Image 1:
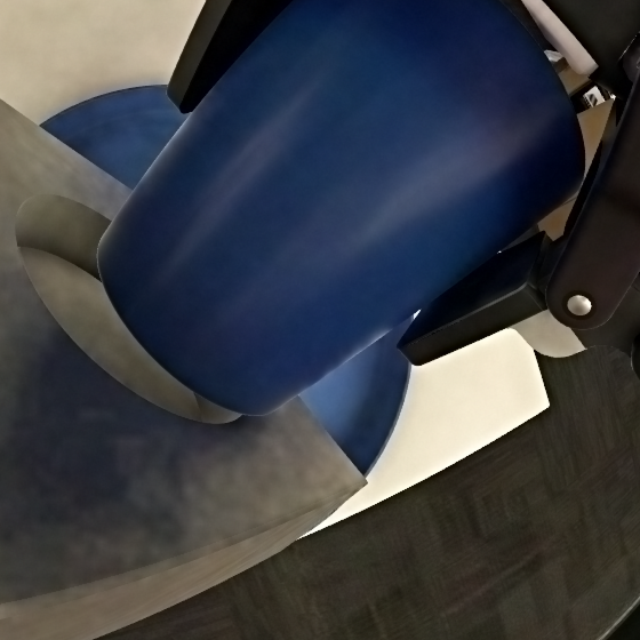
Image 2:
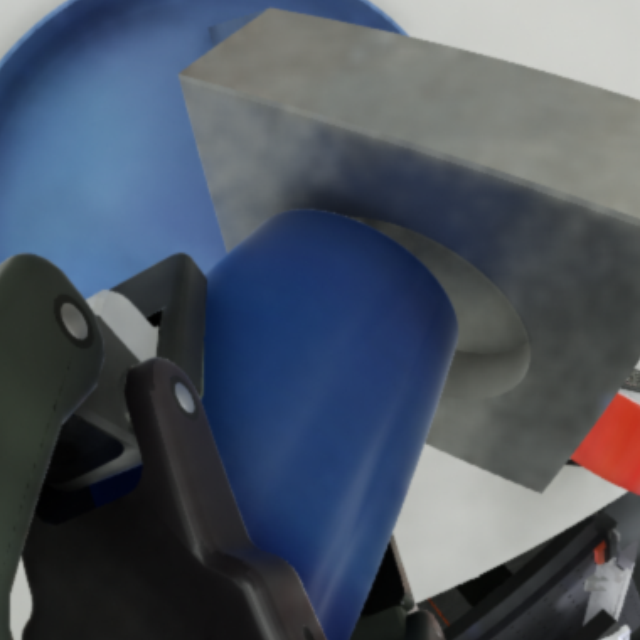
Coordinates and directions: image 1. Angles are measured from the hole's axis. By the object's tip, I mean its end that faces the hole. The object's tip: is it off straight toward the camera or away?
Away, by 3°.
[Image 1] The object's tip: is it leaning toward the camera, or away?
away
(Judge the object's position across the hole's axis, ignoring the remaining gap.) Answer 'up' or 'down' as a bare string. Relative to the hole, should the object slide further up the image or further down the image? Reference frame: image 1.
up
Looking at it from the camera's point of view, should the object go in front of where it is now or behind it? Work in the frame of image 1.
front
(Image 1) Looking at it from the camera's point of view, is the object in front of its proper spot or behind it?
behind
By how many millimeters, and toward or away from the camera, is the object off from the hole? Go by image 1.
8 mm away from the camera.
